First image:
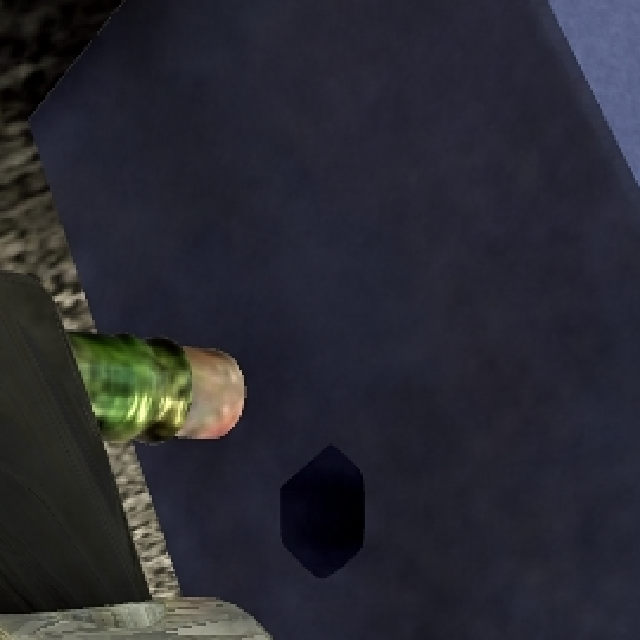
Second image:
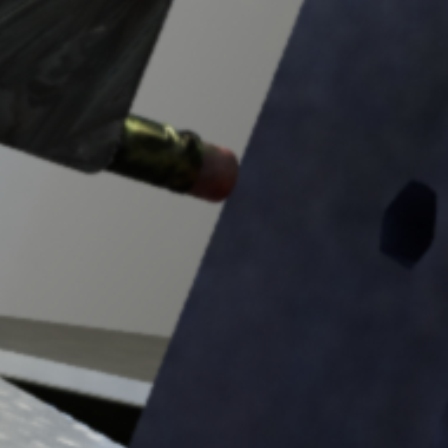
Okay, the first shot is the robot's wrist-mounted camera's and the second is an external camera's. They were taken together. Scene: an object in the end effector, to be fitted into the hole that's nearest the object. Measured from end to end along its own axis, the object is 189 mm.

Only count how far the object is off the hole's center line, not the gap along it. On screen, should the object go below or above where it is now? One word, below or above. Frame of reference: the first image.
below
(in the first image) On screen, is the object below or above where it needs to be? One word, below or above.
above
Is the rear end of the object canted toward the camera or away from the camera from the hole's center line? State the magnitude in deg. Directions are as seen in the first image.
Toward, 1 degree
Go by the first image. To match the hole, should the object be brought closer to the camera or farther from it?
Farther
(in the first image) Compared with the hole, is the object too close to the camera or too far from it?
Too close
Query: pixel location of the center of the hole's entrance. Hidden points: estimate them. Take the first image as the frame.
[321, 508]
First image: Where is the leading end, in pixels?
[221, 394]
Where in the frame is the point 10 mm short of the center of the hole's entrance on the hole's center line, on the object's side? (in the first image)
[222, 505]
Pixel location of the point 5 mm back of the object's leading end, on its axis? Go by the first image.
[165, 390]
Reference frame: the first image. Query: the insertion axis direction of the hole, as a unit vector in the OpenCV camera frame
[0.80, 0.06, 0.60]
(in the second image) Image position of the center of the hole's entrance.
[407, 227]
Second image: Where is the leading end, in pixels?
[225, 177]
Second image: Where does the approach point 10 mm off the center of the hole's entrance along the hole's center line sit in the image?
[335, 205]
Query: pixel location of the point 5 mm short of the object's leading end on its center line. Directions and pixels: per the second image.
[188, 166]
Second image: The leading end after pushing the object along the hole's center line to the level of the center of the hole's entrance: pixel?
[350, 216]
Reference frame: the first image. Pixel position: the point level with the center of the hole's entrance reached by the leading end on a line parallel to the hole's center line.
[399, 407]
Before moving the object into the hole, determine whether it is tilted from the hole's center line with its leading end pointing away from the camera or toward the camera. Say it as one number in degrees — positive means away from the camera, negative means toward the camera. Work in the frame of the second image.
0
